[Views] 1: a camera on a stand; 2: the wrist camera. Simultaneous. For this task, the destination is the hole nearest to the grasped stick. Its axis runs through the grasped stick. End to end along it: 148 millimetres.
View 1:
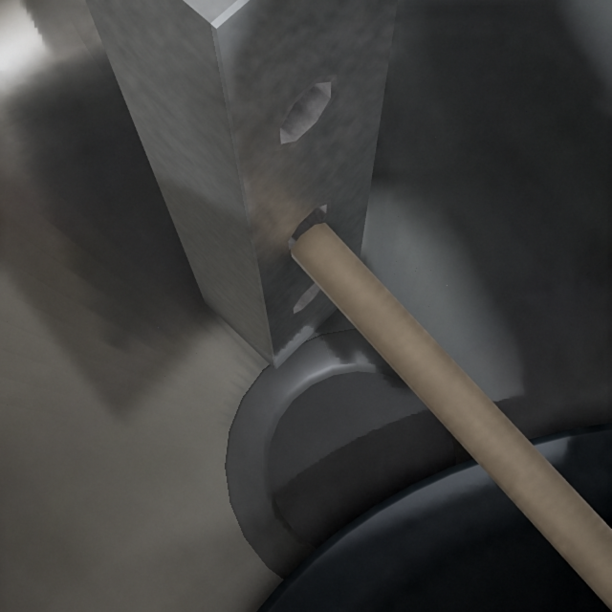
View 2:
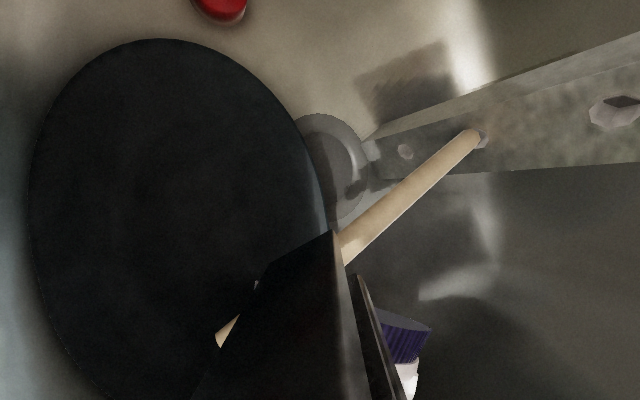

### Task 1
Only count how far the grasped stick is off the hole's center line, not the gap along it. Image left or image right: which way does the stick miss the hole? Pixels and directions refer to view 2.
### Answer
Image left

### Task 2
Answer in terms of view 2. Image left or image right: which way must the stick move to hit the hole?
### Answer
Image right

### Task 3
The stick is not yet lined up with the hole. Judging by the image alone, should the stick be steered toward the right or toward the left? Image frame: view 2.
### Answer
Toward the right

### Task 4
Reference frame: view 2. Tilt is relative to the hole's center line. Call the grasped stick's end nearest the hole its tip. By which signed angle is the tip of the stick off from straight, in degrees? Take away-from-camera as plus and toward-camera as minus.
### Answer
+6°

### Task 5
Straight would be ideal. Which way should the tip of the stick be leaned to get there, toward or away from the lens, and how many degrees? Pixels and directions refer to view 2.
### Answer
Toward the lens, 6°

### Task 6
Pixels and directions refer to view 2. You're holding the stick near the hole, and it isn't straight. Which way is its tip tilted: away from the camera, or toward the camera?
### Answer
away
